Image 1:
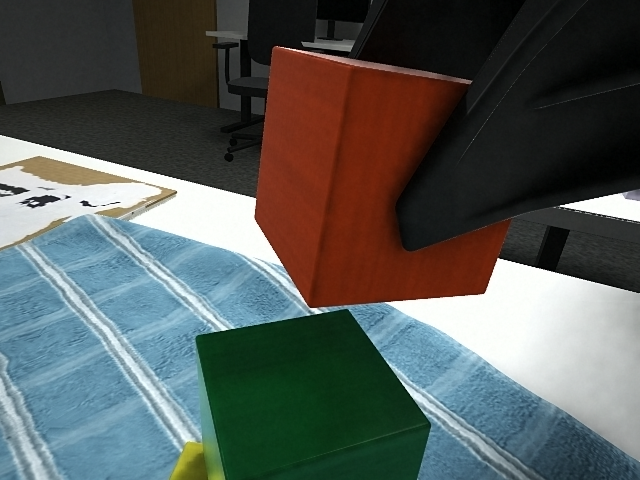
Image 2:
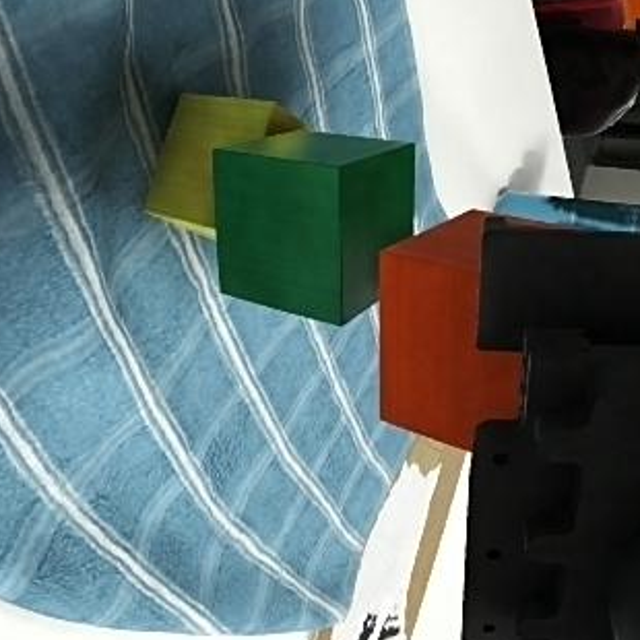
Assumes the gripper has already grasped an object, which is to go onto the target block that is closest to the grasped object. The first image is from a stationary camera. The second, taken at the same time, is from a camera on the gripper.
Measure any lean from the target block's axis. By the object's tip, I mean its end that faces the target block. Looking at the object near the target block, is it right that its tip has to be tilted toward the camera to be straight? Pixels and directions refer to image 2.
Yes

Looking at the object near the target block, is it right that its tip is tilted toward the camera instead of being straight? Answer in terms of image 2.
No

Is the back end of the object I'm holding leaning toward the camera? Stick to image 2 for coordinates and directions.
Yes.

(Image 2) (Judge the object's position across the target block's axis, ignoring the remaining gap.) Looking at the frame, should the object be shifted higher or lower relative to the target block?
Higher

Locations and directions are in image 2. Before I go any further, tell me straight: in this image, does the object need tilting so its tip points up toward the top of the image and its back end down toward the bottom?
No

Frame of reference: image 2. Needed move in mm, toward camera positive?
-13.7 mm
